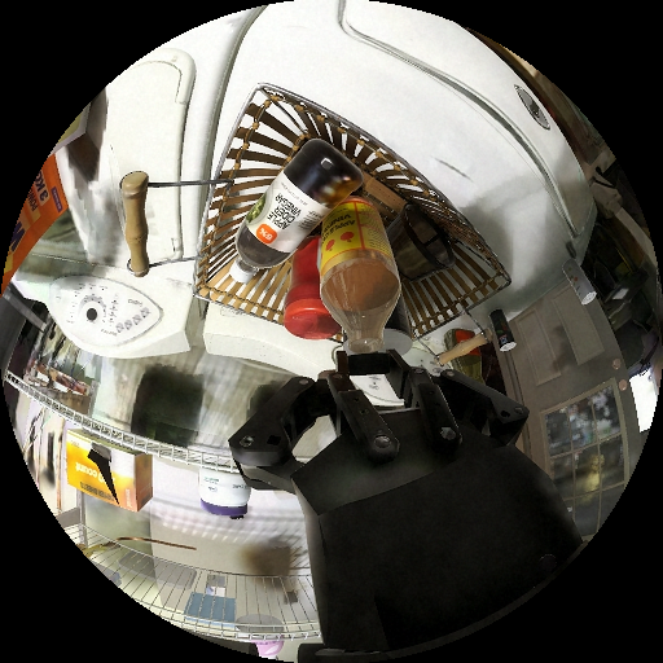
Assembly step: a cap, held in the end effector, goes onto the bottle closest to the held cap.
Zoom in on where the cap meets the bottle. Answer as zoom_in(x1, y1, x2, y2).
zoom_in(300, 290, 430, 420)
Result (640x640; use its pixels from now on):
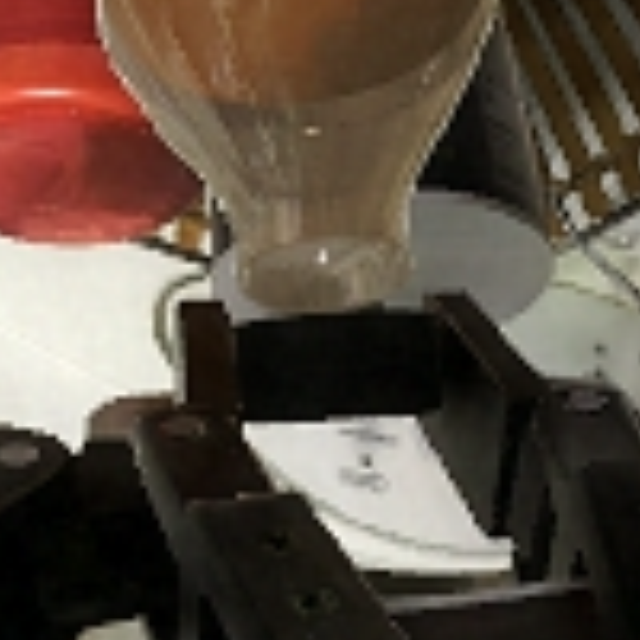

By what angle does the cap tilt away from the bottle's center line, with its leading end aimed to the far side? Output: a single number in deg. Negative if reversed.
-19

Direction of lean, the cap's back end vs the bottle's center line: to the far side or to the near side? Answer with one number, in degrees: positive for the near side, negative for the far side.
-19

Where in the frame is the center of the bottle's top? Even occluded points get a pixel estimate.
(324, 278)

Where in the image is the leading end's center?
(332, 321)

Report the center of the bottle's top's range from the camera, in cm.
16.8 cm

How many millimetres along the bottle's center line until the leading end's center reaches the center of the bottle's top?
8.4 mm

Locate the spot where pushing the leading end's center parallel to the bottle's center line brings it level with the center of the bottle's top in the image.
(329, 268)

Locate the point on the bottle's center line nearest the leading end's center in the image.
(328, 330)

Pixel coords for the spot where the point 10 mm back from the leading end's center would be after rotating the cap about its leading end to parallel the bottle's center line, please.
(336, 387)
